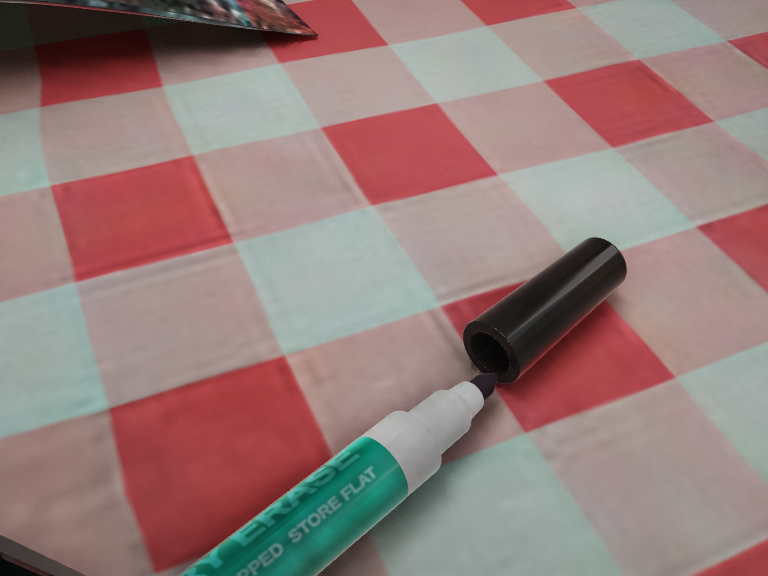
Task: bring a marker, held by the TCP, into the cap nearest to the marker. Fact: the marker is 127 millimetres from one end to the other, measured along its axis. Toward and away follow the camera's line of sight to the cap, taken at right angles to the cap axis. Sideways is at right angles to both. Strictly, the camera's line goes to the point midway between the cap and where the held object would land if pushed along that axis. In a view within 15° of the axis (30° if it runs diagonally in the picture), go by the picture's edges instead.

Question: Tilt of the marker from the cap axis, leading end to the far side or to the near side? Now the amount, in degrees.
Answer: Far side, 3.8 degrees
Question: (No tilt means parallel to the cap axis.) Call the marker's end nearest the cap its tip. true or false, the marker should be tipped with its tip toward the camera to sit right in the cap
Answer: true
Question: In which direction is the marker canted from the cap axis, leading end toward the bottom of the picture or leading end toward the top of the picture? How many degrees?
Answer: Down, 0.7 degrees
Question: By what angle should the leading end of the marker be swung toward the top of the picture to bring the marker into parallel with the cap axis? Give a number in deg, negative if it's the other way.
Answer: 0.7
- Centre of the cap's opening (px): x=489, y=353
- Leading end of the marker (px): x=495, y=375
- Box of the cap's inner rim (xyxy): [470, 332, 509, 374]
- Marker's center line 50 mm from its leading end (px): x=328, y=510
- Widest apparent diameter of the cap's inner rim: 50 px
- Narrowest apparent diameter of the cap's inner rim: 27 px
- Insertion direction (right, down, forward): [0.71, -0.48, 0.51]
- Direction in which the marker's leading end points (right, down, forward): [0.70, -0.44, 0.56]
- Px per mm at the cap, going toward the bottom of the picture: 4.5
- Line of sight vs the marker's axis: 53.0 degrees
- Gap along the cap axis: 2.6 mm
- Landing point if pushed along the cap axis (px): x=503, y=369
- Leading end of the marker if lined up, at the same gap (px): x=482, y=359
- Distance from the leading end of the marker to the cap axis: 4.5 mm
